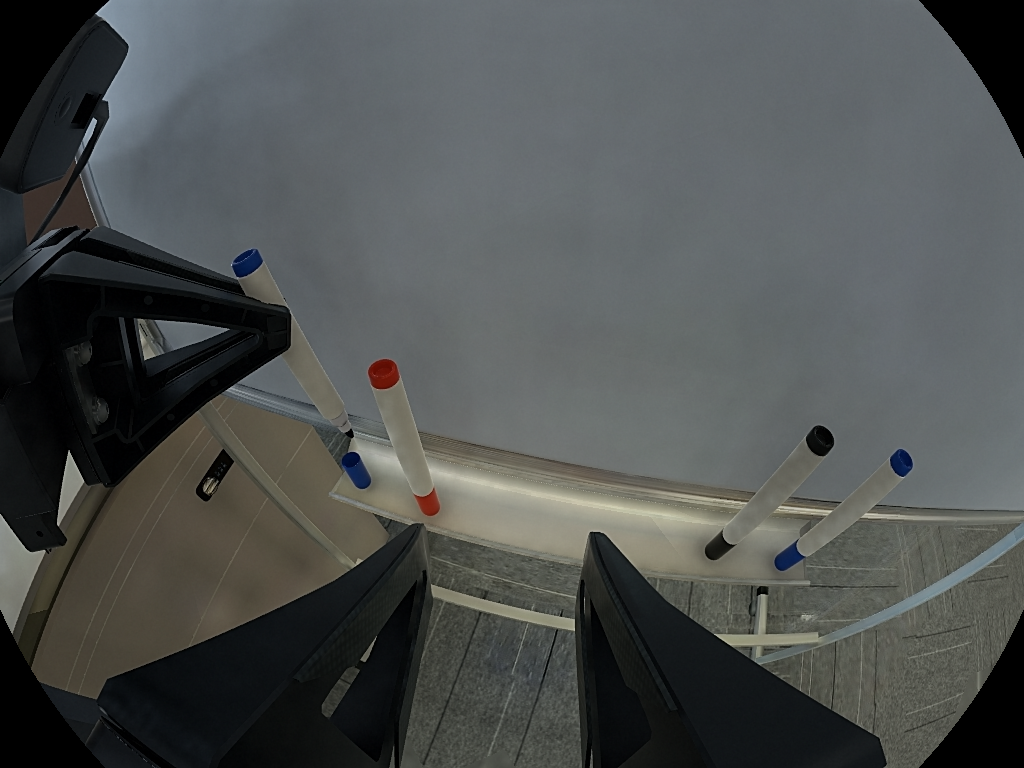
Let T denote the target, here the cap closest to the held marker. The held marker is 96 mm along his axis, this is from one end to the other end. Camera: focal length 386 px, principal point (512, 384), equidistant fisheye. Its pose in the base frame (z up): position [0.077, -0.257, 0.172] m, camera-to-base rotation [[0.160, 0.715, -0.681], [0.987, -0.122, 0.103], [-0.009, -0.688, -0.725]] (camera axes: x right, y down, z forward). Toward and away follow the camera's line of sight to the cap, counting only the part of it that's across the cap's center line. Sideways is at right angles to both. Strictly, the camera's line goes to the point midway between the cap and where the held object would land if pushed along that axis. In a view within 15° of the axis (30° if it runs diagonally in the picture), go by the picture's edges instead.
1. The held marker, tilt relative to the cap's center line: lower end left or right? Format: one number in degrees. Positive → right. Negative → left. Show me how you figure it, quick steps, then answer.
Lower end at (352, 437)
50 mm back along its center line: (301, 359)
If it were straight, that would be at (312, 357)
The difference has a component of 11.4 px left
At about 2.6 px/mm, that's 11.4 / 2.6 = 4.4 mm
Its top leans asin(4.4 / 50) = 5° that way, so its lower end points right
So: 5
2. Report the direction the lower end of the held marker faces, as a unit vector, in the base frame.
[-0.01, 0.10, -1.00]
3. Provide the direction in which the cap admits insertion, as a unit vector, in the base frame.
[0.00, 0.00, -1.00]
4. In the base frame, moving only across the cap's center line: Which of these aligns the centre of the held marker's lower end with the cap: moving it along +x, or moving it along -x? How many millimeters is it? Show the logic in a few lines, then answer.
Move right ≈ -6.5 mm, along [-0.50, 0.87, 0.00]
Move farther from the camera ≈ 7.4 mm, along [-0.87, -0.50, 0.00]
x: -6.5 × -0.5 + 7.4 × -0.87 = -3.2 mm
So: -x, 3.2 mm
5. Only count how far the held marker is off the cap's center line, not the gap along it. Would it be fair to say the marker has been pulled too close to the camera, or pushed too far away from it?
pulled
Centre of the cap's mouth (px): (350, 459)
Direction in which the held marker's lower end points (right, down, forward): [0.11, 0.67, 0.74]
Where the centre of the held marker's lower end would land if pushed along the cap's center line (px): (367, 463)
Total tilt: 6°
